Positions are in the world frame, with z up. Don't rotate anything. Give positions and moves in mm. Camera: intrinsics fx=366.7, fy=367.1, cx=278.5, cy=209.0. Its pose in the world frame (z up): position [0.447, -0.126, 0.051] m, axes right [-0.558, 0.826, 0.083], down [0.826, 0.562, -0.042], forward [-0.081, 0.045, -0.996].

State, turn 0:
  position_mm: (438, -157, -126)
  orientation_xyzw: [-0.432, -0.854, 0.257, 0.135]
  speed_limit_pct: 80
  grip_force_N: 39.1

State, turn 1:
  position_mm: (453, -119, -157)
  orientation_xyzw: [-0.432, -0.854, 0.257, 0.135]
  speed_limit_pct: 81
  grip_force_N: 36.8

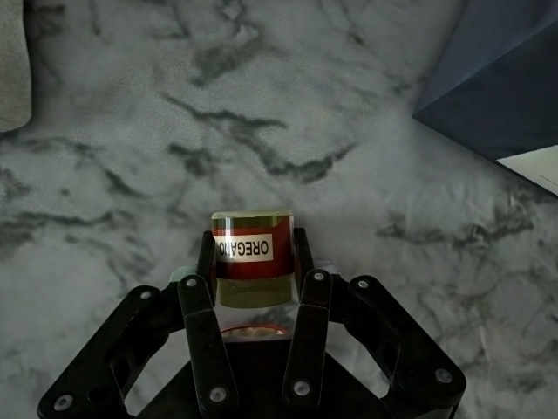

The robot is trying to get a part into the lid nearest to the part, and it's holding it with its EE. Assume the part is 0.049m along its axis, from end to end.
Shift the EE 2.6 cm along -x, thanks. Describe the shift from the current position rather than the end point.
(-26, 0, 0)

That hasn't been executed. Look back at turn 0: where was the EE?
(438, -157, -126)

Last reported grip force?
36.8 N
